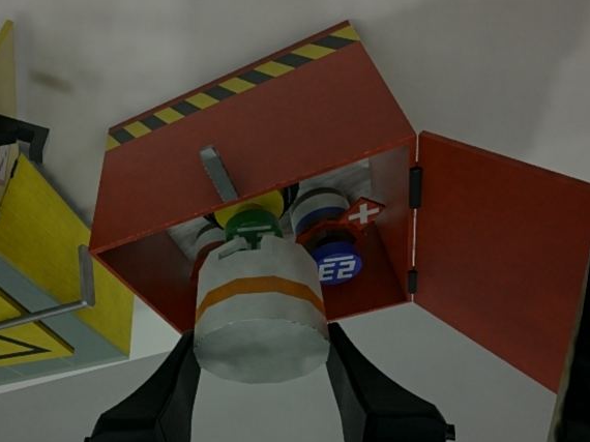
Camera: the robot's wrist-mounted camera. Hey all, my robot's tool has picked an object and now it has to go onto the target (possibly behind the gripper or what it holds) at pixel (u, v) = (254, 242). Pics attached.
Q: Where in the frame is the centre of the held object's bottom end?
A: (257, 277)
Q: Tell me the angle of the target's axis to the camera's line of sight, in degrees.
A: 49
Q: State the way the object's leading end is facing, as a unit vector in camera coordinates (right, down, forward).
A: [0.01, -0.80, 0.61]
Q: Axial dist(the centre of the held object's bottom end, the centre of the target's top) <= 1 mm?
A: no
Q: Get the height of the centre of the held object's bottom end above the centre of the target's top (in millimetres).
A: 20.5
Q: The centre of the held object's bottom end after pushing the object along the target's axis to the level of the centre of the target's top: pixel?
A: (253, 248)
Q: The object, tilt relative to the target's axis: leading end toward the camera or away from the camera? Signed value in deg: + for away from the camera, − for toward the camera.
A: 4
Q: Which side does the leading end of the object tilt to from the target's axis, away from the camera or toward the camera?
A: away
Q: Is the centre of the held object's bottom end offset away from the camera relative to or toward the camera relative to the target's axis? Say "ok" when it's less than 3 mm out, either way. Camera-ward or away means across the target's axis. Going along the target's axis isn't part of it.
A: away
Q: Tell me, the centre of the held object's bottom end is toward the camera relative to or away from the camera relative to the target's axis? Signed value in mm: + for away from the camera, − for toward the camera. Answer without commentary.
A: 5.0
